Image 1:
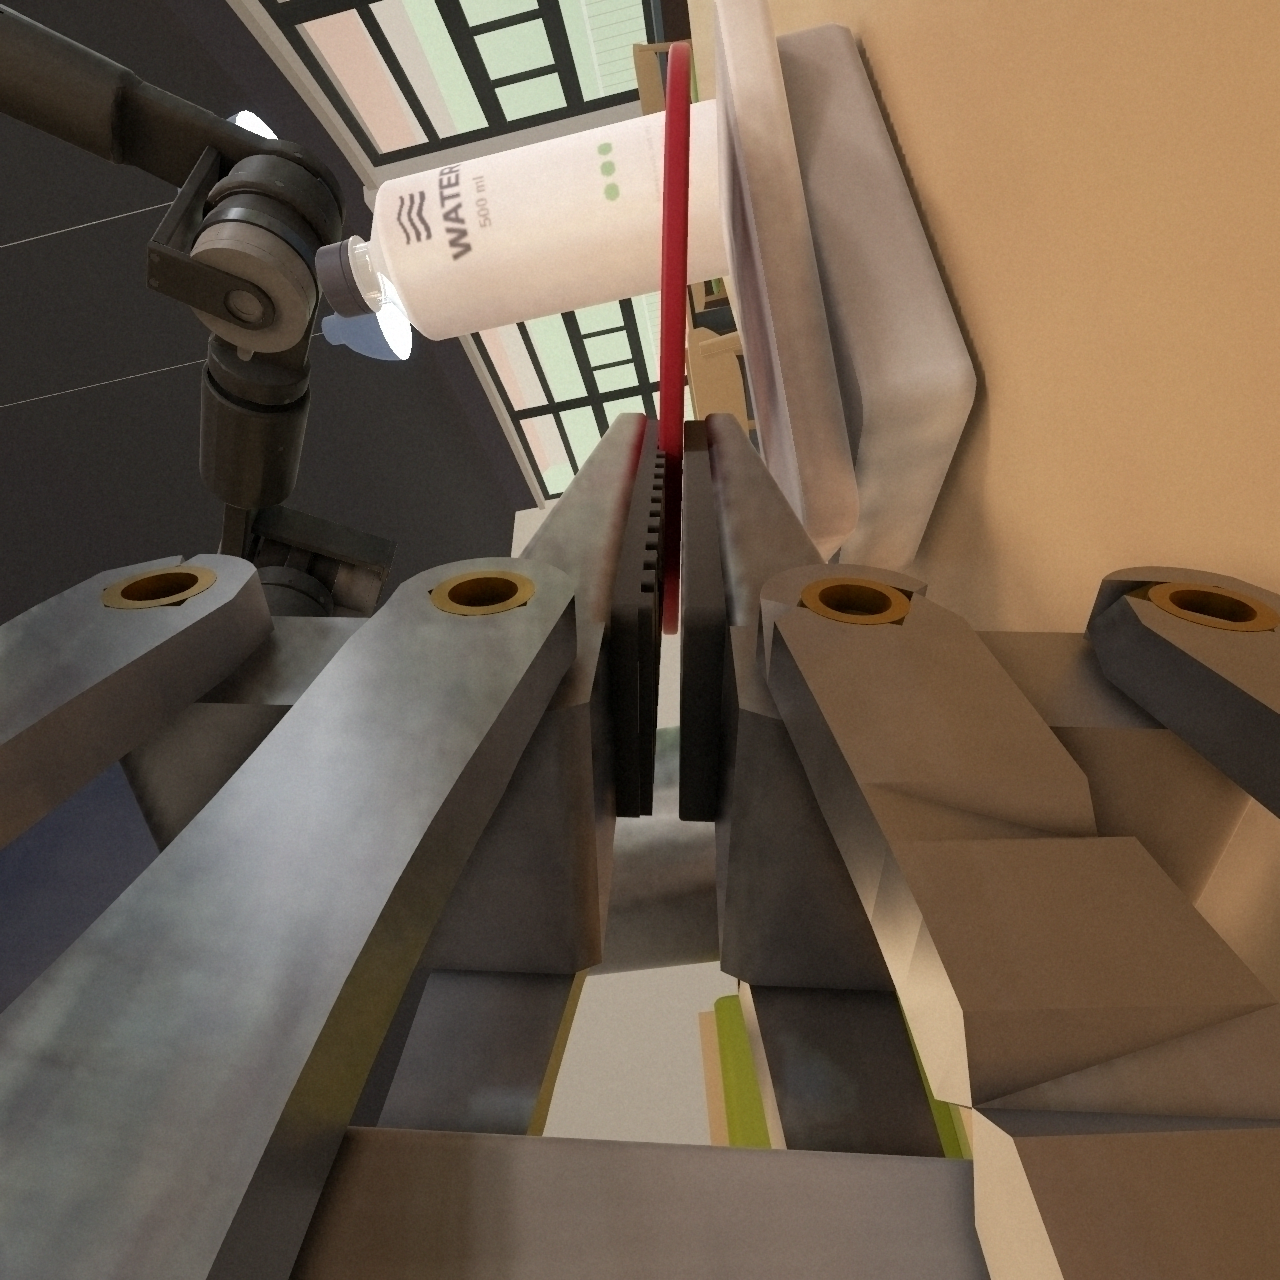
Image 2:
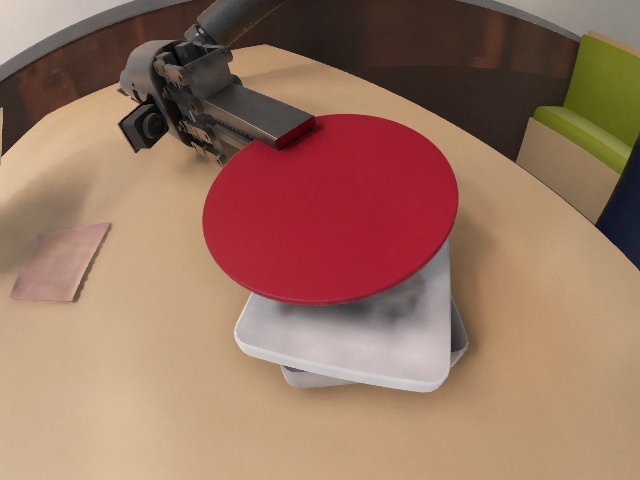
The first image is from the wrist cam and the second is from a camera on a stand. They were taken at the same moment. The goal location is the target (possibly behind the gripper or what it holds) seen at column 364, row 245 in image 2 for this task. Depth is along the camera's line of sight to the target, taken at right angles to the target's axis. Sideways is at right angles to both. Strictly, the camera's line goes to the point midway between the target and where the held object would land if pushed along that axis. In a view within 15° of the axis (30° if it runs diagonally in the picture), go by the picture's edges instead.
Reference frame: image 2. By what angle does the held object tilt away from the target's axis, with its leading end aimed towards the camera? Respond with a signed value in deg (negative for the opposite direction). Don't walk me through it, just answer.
-9
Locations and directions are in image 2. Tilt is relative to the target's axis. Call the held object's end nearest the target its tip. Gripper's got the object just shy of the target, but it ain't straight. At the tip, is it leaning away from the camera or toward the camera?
Away
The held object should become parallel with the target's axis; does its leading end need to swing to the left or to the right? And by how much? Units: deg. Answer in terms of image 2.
Left, 6 deg
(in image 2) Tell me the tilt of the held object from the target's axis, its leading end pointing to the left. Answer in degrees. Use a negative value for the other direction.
-6
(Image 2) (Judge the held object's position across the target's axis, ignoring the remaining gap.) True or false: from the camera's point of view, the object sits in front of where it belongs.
False
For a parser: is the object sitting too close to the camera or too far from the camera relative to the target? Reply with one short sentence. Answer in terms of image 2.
It is too far from the camera.
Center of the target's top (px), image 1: (754, 337)
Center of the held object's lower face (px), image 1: (683, 376)
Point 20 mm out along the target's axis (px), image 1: (655, 358)
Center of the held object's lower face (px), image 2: (325, 185)
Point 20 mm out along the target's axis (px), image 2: (367, 199)
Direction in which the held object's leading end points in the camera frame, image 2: [0.16, 0.59, 0.79]
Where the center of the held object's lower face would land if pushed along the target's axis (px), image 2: (326, 218)
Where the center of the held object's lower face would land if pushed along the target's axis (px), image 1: (768, 358)
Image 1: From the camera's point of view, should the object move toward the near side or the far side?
Toward the far side.
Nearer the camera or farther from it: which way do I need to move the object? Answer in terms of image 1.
Farther from it.
